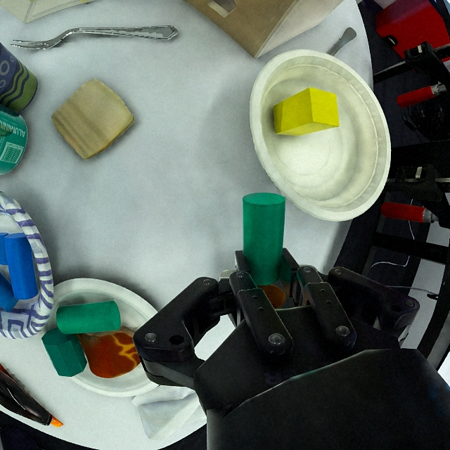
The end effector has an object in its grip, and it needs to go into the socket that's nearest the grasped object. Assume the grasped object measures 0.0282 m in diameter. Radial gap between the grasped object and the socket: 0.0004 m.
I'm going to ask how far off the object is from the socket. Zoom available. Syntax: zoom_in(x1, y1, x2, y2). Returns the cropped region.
zoom_in(190, 180, 360, 350)
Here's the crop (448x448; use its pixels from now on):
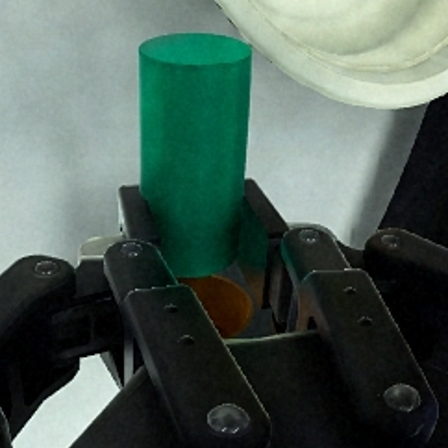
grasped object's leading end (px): x=189, y=248
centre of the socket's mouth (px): x=199, y=306
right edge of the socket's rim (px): x=249, y=308
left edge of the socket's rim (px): x=149, y=302
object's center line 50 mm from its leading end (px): x=194, y=83
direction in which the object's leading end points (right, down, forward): [0.04, 0.92, 0.39]
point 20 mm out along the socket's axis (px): x=204, y=251
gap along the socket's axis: 15.3 mm
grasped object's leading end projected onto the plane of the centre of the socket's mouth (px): x=186, y=289
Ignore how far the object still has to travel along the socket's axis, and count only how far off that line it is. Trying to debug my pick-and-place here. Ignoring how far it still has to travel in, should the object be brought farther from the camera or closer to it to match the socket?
Closer
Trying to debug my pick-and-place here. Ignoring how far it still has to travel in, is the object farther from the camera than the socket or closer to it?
Farther
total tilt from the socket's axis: 1 deg
